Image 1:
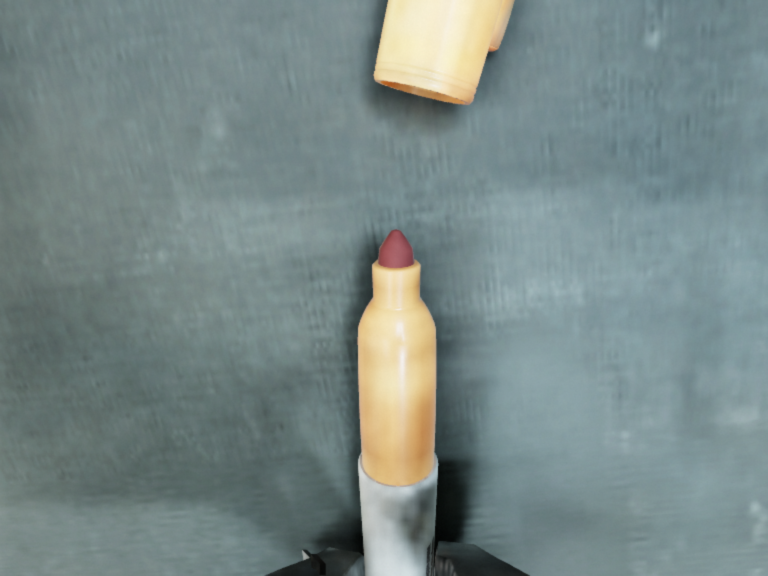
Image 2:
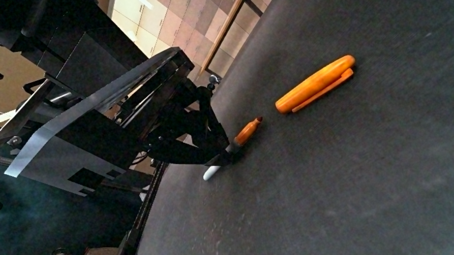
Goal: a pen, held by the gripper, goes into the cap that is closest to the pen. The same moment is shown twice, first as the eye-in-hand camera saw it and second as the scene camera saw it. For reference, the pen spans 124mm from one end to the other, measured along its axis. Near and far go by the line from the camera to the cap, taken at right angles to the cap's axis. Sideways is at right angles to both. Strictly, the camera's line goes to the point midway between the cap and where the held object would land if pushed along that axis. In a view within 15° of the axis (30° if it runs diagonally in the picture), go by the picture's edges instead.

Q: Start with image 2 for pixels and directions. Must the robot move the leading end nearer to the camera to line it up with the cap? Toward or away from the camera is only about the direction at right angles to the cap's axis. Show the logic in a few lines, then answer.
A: Image 2: leading end at (262, 116), cap at (280, 108)
Image 1: leading end at (395, 229), cap at (422, 92)
Let g be the gap along the axis, d the offset away from image 2's camera, and s the offset downward in image 2
s ≈ -3.3 mm
In image 2 it looks 17.2 mm out along the axis: 0.93 g - 0.38 d - 0.01 s = 17.2
In image 1 it looks 0.9 mm across the axis (right is positive): -0.8 d + 0.6 s = 0.9
Solving: g = 17.0 mm, d = -3.6 mm
So: no
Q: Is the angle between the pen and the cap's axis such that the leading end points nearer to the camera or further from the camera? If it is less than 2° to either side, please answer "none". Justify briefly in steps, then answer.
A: Leading end at (262, 116)
50 mm back along its center line: (233, 148)
If it were straight, that would be at (231, 138)
The difference has a component of 5.0 px nearer to the camera
At about 0.62 px/mm, that's 5.0 / 0.62 = 8.1 mm
Its rear end leans asin(8.1 / 50) = 9° that way, so its leading end points further from the camera
So: further
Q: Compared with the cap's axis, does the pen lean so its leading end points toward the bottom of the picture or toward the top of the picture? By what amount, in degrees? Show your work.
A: Leading end at (262, 116)
50 mm back along its center line: (233, 148)
If it were straight, that would be at (231, 138)
The difference has a component of 8.6 px toward the bottom of the picture
At about 0.87 px/mm, that's 8.6 / 0.87 = 9.9 mm
Its rear end leans asin(9.9 / 50) = 11° that way, so its leading end points toward the top of the picture
So: up, 11°
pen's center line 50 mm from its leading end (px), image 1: (398, 524)
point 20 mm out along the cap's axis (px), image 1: (385, 241)
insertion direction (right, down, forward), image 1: [0.23, -0.93, -0.30]
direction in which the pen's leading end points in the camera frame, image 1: [-0.02, -0.94, -0.35]
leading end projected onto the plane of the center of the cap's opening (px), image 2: (276, 106)
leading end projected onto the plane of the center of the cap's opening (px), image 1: (430, 91)
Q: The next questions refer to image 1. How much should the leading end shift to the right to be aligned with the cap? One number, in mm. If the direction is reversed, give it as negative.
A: -0.9
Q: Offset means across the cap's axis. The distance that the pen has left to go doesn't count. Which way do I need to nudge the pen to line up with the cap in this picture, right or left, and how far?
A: Left, 0.9 mm
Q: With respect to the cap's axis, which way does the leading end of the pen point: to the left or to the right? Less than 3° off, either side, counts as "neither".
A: left
